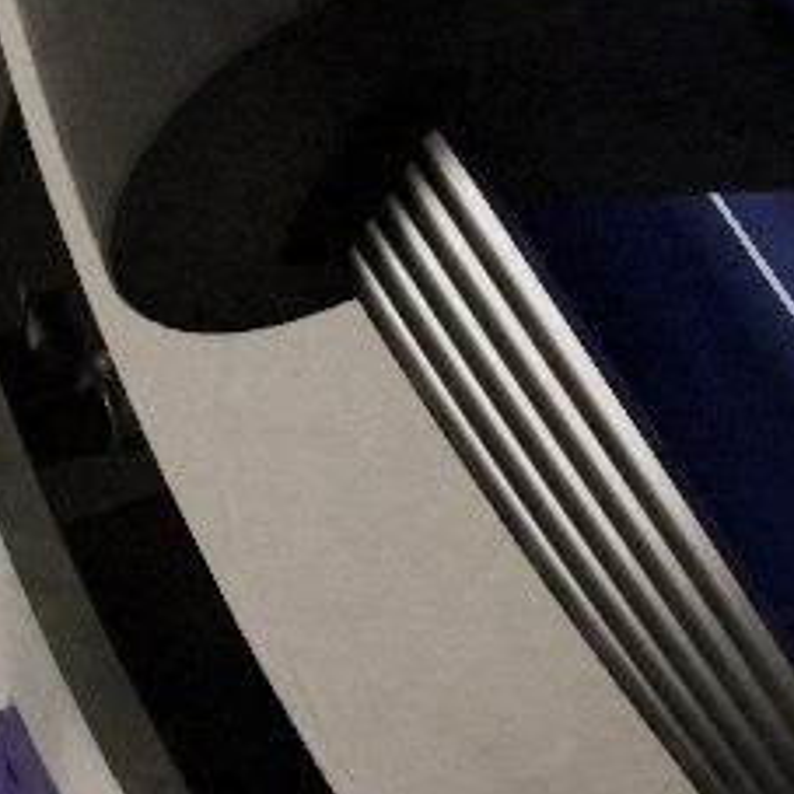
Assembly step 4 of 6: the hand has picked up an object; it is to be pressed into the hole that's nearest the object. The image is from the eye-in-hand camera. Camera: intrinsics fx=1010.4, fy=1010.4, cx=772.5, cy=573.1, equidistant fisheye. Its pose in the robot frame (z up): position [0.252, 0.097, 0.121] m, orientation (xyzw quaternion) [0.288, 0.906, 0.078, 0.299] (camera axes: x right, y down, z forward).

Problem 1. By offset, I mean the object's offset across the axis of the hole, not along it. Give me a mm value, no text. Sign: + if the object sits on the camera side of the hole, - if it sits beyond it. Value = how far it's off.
-0.7
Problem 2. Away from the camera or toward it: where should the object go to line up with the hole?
Toward it
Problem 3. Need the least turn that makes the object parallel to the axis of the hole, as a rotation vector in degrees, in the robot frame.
[2, 0, -2]
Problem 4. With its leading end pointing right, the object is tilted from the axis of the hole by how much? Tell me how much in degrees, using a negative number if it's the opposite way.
-3
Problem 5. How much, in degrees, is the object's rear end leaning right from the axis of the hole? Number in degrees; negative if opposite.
+3
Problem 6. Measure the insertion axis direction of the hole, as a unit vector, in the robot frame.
[-0.06, -1.00, 0.00]
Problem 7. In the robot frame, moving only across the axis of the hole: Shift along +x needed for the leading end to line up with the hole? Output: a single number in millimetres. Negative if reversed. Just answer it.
-0.1
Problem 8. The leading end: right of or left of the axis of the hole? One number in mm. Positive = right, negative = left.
+0.6
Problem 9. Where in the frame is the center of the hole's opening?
(361, 172)
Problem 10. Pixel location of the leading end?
(382, 191)
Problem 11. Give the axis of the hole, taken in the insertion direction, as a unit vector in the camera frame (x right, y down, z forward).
[-0.53, -0.85, 0.00]
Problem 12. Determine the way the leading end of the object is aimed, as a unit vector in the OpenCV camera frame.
[-0.57, -0.82, -0.01]
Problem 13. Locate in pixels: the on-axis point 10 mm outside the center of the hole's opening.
(427, 291)
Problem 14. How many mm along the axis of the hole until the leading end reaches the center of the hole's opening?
1.7 mm
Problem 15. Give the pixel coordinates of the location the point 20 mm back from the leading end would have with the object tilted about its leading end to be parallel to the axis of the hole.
(527, 444)
